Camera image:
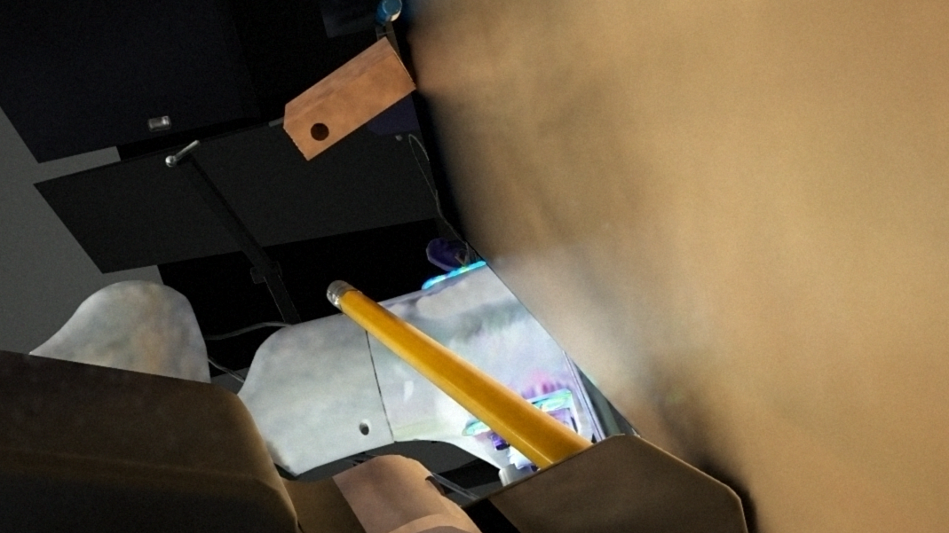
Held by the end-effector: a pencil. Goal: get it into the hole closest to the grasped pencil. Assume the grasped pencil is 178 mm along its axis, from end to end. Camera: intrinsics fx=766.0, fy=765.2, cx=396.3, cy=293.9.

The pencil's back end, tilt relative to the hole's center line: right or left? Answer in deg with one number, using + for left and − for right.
-13.7
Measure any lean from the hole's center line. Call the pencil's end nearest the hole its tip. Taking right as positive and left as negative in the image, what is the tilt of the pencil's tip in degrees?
-13.7°
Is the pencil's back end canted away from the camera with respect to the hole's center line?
no
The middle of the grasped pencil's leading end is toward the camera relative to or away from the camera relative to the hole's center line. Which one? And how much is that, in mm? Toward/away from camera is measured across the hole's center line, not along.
1 mm toward
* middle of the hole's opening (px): (319, 132)
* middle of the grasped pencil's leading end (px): (339, 292)
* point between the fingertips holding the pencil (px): (692, 524)
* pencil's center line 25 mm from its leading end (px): (362, 309)
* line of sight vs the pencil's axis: 18.5 degrees
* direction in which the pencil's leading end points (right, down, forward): [-0.33, -0.19, 0.93]
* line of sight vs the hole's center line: 15.8 degrees
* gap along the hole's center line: 181 mm
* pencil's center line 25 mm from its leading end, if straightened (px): (342, 334)
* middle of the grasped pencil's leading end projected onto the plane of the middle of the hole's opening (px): (325, 129)
